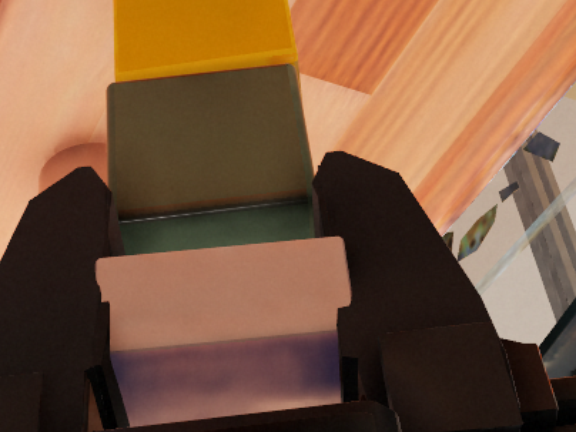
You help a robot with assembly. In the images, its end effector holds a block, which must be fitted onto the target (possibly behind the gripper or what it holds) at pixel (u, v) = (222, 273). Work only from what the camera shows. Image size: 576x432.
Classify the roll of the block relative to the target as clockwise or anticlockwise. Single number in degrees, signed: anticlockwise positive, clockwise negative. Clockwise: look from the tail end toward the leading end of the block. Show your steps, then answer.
Across its leading end, its midline runs from (110, 328) to (342, 306)
Matched to the target, that would run from (110, 329) to (342, 305)
So it's rolled about 1° clockwise
Final answer: -1
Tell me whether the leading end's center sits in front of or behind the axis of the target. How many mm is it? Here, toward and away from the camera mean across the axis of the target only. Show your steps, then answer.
Leading end at (227, 317), target at (222, 273)
Gap along the axis ≈ 18.8 mm
Pushed straight on, it lands at (215, 209)
Its miss has a component of 64.2 px toward the viewer
Scale that way ≈ 4.5 px/mm
Offset = 64.2 / 4.5 = 14.3 mm
Final answer: In front, 14.3 mm
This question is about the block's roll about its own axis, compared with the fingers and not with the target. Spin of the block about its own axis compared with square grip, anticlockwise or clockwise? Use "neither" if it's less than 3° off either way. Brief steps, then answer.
Across its leading end, its midline runs from (110, 328) to (342, 306)
Square in the fingers, that would run from (111, 330) to (342, 304)
So it's rolled about 1° clockwise
Final answer: neither
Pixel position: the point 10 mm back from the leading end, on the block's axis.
(231, 382)
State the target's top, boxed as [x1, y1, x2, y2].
[105, 195, 324, 343]
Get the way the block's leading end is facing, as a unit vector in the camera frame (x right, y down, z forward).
[-0.10, -0.71, 0.69]
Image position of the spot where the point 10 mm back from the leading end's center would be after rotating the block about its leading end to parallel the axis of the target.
(233, 382)
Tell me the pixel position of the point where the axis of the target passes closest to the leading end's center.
(233, 379)
